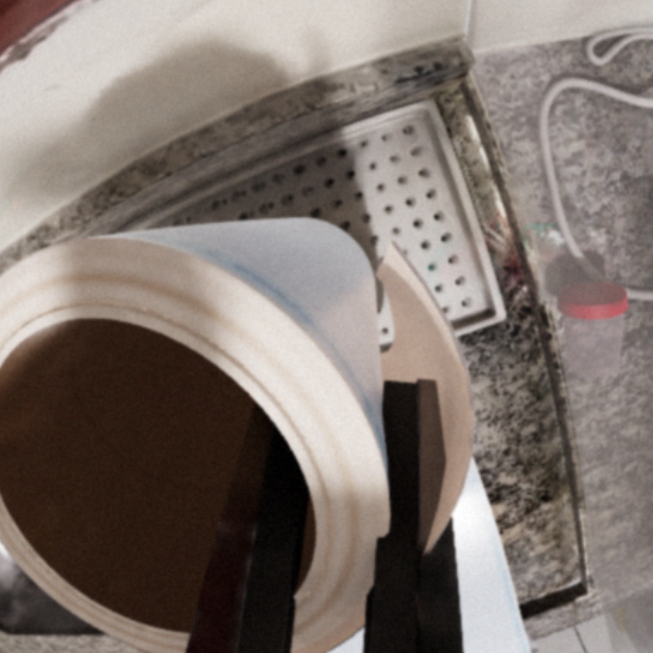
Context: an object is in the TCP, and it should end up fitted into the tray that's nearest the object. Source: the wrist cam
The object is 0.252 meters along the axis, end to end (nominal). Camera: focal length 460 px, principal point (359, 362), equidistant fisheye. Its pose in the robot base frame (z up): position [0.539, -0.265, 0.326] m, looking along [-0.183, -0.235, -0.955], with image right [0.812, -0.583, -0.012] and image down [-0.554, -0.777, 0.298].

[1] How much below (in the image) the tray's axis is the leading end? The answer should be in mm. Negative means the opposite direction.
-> -0.5
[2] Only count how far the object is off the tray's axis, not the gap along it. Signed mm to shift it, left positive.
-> 46.6 mm
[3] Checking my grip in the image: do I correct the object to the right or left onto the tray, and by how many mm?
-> Left, 46.6 mm
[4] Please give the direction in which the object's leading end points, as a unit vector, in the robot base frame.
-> [0.01, 0.00, -1.00]
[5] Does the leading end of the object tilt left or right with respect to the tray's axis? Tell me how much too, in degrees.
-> Right, 1°
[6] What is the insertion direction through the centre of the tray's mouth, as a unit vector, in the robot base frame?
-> [0.00, 0.00, -1.00]
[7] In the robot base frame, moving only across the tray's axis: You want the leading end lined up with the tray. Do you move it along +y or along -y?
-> +y
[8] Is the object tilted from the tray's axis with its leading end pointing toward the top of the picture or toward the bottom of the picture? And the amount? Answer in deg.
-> 0°
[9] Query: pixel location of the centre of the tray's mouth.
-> (243, 292)
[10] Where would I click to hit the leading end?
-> (300, 294)
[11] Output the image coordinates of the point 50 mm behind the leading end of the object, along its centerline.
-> (288, 308)
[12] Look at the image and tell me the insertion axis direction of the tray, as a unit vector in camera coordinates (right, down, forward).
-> [0.01, -0.30, 0.95]
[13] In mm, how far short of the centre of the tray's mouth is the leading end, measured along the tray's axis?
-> Can't tell exactly at this size: probably 0 to 26 mm. A closer look would settle it.
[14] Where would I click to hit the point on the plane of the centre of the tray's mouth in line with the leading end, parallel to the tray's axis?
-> (304, 290)
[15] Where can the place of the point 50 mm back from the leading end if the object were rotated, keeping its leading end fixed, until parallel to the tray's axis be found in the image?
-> (289, 307)
